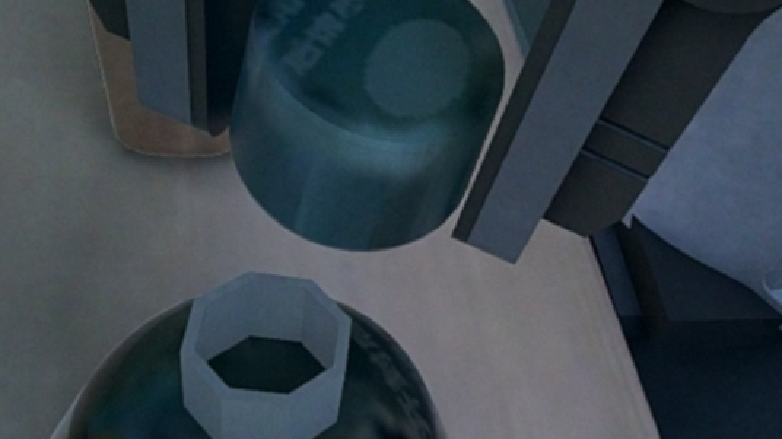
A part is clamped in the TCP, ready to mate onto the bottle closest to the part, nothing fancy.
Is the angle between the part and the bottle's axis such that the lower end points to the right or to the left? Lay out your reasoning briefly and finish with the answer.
Lower end at (352, 157)
10 mm back along its center line: (372, 84)
If it were straight, that would be at (363, 78)
The difference has a component of 9.4 px to the right
At about 11.24 px/mm, that's 9.4 / 11.24 = 0.8 mm
Its upper end leans asin(0.8 / 10) = 5° that way, so its lower end points to the left
=> left

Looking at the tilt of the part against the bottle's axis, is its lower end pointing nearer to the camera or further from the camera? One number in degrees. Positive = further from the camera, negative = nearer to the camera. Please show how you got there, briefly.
If it were straight, the part would be seen about 46° from end-on
It's seen about 43° from end-on
Its upper end leans 46 - 43 = 3° nearer to the camera, so its lower end points further from the camera
=> 3

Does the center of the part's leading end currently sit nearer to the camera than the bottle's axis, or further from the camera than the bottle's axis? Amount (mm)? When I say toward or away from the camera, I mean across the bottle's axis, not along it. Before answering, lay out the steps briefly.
Lower end at (352, 157), bottle at (269, 335)
Gap along the axis ≈ 28.1 mm
Pushed straight on, it lands at (330, 324)
Its miss has a component of 15.8 px further from the camera
Scale that way ≈ 6.79 px/mm
Offset = 15.8 / 6.79 = 2.3 mm
=> 2.3 mm further

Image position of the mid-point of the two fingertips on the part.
(381, 79)

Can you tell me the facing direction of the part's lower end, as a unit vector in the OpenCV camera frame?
[-0.33, 0.55, 0.77]

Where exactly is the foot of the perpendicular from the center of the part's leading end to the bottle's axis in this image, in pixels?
(277, 165)

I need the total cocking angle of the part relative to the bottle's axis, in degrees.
6
